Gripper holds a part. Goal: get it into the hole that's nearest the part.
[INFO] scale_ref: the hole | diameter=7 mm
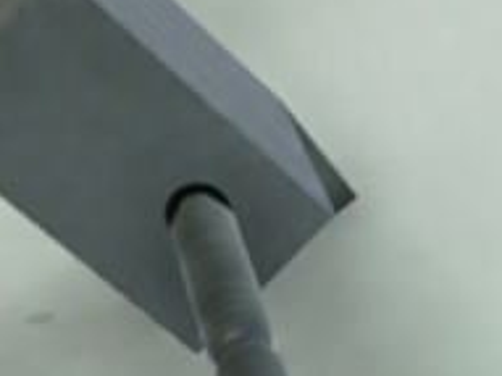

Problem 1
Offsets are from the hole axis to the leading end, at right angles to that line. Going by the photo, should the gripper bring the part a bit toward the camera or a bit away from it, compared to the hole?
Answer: A bit away from the camera, 8 mm.

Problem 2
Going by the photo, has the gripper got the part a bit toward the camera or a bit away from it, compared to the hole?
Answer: A bit toward the camera, 8 mm.

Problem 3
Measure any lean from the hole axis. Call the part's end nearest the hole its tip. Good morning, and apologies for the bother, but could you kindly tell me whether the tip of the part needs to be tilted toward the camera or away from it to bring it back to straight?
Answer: Away

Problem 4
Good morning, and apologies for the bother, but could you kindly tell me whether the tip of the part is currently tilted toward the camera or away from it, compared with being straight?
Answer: Toward

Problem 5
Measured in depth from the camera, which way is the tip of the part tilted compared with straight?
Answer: Toward the camera
